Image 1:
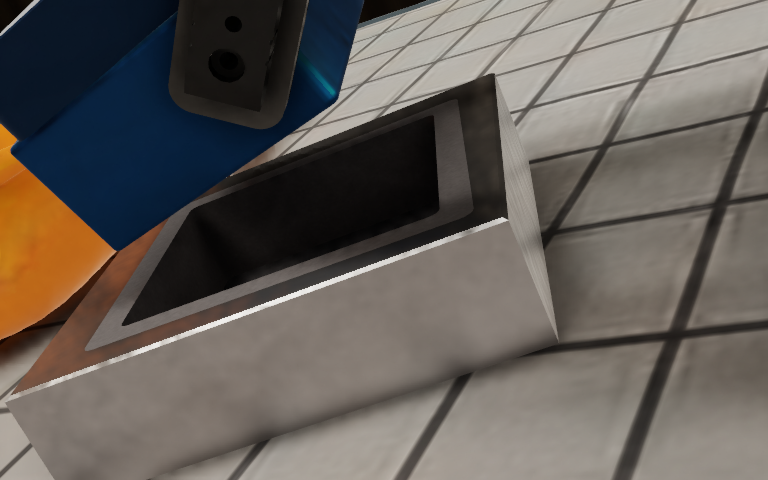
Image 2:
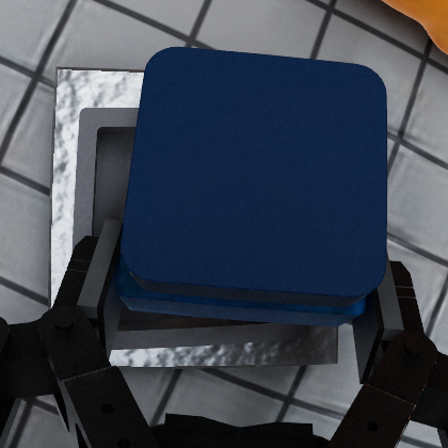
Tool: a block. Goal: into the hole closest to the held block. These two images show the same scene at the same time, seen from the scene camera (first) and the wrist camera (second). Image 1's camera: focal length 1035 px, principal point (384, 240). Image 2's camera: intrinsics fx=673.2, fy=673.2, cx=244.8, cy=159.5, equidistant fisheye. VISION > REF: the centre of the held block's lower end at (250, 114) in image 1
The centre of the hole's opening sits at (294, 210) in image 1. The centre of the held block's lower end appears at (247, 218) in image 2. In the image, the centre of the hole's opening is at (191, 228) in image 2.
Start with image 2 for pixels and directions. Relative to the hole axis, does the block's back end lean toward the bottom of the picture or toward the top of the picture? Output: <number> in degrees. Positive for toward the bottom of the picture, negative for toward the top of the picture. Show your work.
Leading end at (247, 218)
30 mm back along its center line: (254, 189)
If it were straight, that would be at (269, 218)
The difference has a component of 29.2 px toward the top of the picture
At about 3.68 px/mm, that's 29.2 / 3.68 = 7.9 mm
Its back end leans asin(7.9 / 30) = 15° that way, so its leading end points toward the bottom of the picture
Answer: -15
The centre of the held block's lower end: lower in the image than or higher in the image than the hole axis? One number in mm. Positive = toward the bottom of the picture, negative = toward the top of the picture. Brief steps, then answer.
Leading end at (247, 218), hole at (191, 228)
Gap along the axis ≈ 21.0 mm
Pushed straight in, it lands at (235, 217)
Its miss has a component of 10.9 px toward the top of the picture
Scale that way ≈ 2.91 px/mm
Offset = 10.9 / 2.91 = 3.7 mm
Answer: -3.7
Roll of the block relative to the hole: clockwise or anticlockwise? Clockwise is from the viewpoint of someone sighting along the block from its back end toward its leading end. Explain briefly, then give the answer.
Across its leading end, its midline runs from (144, 203) to (349, 231)
Matched to the hole, that would run from (143, 217) to (349, 217)
So it's rolled about 8° clockwise
Answer: Clockwise
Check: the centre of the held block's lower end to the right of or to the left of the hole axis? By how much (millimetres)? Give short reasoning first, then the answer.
Leading end at (247, 218), hole at (191, 228)
Gap along the axis ≈ 21.0 mm
Pushed straight in, it lands at (235, 217)
Its miss has a component of 43.9 px to the right
Scale that way ≈ 2.88 px/mm
Offset = 43.9 / 2.88 = 15.2 mm
Answer: 15.2 mm right
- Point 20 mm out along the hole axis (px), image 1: (255, 131)
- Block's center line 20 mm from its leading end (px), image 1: (190, 49)
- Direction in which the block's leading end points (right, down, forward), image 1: [0.63, 0.68, 0.38]
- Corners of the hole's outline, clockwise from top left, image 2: (93, 121), (291, 128), (288, 329), (89, 330)
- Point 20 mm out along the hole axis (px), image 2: (199, 230)
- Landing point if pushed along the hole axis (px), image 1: (289, 192)
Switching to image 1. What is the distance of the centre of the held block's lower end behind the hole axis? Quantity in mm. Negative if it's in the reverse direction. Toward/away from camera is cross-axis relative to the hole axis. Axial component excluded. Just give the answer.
15.6
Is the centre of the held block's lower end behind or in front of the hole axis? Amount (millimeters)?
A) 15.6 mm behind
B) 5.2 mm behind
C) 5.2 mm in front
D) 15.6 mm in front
A
